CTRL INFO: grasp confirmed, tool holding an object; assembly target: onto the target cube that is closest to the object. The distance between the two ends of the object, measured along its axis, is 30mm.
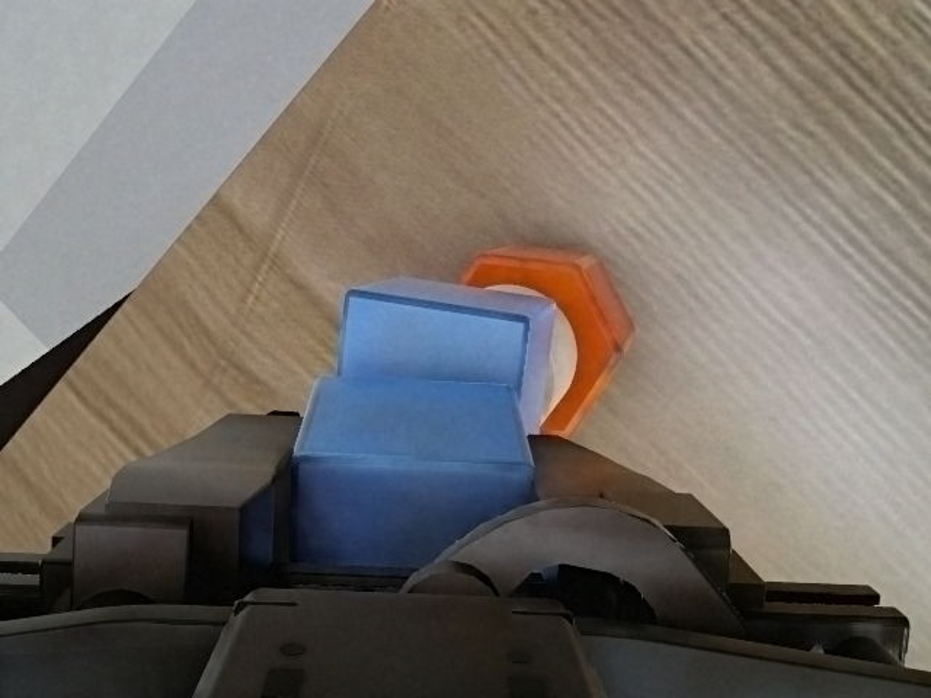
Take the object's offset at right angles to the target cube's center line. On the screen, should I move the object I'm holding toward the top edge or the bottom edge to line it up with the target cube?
top

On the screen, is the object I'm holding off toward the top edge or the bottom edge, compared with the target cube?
bottom

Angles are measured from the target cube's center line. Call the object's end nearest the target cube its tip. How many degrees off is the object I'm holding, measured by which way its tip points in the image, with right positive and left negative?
-15°

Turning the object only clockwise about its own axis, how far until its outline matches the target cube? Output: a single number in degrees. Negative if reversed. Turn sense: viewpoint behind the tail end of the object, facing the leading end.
+3

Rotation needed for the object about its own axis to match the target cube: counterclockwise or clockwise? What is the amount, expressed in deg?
Clockwise, 3°

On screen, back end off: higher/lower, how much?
Lower, 9°

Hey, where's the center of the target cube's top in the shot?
(425, 392)

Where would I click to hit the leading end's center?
(410, 470)

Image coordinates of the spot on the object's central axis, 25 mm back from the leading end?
(408, 550)

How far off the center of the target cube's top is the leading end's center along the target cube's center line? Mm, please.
7 mm

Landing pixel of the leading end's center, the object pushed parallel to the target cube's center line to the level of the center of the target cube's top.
(423, 458)
